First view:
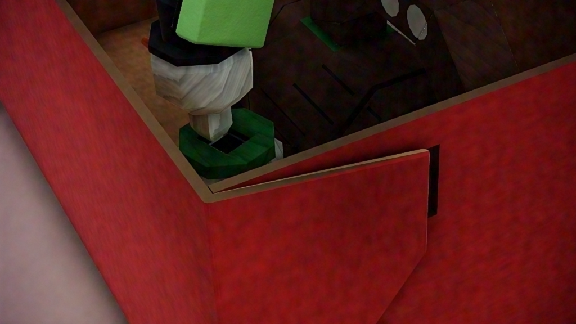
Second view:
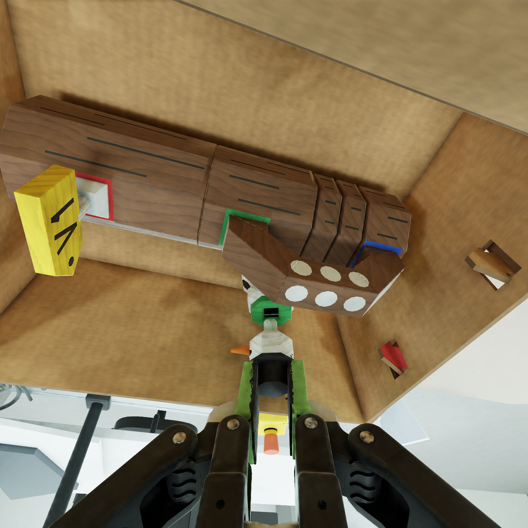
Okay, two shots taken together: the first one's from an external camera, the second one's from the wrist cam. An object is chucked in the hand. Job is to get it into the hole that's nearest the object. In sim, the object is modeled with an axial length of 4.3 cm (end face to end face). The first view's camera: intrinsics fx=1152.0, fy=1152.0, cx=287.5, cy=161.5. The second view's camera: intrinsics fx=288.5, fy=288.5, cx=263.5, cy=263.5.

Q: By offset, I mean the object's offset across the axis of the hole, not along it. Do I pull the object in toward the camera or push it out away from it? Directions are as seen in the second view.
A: Pull it in toward the camera, 4 mm.
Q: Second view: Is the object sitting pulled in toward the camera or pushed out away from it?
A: Pushed out away from the camera, 4 mm.
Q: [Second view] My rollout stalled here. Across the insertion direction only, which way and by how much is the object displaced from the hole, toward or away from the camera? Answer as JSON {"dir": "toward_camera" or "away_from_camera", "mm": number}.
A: {"dir": "away_from_camera", "mm": 4}
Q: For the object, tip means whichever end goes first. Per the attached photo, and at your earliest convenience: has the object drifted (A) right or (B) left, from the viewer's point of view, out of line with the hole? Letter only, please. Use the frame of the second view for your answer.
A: B
